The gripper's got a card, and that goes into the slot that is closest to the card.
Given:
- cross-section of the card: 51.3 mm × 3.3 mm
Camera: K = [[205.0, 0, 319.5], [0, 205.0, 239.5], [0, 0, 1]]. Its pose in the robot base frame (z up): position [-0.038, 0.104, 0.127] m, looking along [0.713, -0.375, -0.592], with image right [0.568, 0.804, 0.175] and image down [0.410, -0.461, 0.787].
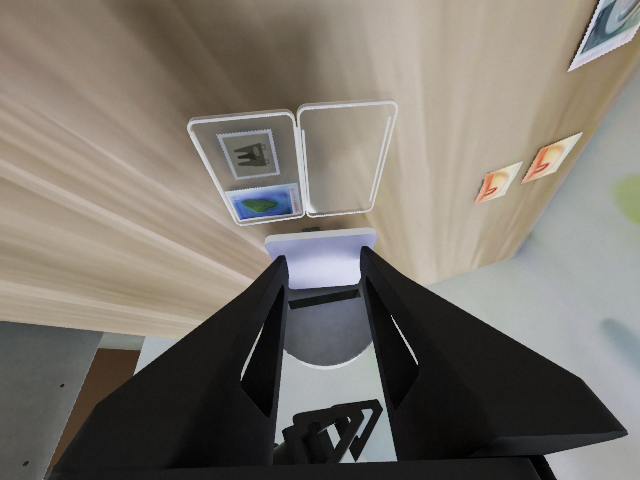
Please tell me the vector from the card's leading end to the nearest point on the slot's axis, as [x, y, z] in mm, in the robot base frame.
[-0.8, -1.2, 9.7]

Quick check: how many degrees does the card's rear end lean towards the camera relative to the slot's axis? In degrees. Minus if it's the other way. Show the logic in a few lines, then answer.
Leading end at [323, 284]
50 mm back along its center line: [322, 258]
If it were straight, that would be at [323, 247]
The difference has a component of 10.3 px nearer to the camera
At about 1.5 px/mm, that's 10.3 / 1.5 = 6.9 mm
Its rear end leans asin(6.9 / 50) = 8° that way, so its leading end points further from the camera
=> 8

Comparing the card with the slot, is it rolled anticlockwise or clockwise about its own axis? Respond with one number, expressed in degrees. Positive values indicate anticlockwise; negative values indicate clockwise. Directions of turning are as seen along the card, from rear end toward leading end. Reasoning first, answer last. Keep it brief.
Across its leading end, its midline runs from [292, 287] to [355, 282]
Matched to the slot, that would run from [292, 290] to [354, 279]
So it's rolled about 6° clockwise
=> -6

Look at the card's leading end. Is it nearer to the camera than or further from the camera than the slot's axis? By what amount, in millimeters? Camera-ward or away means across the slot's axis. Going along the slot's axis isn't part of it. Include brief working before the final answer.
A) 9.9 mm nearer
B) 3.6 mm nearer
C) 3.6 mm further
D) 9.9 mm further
Leading end at [323, 284], slot at [324, 299]
Gap along the axis ≈ 3.6 mm
Pushed straight in, it lands at [323, 286]
Its miss has a component of 12.4 px further from the camera
Scale that way ≈ 1.25 px/mm
Offset = 12.4 / 1.25 = 9.9 mm
=> D

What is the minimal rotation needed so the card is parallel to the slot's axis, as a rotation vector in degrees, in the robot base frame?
[-4, -6, -3]

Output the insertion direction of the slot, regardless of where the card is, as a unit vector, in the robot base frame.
[0.83, -0.56, 0.00]

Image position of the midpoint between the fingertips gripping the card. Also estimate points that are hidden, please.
[323, 259]

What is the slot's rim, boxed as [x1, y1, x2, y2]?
[287, 288, 360, 310]

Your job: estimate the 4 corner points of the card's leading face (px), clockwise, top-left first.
[292, 285], [355, 280], [355, 284], [292, 289]

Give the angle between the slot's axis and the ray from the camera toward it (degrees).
21

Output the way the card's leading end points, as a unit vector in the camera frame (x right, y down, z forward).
[0.04, 0.48, 0.87]

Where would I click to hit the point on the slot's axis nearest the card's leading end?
[324, 297]
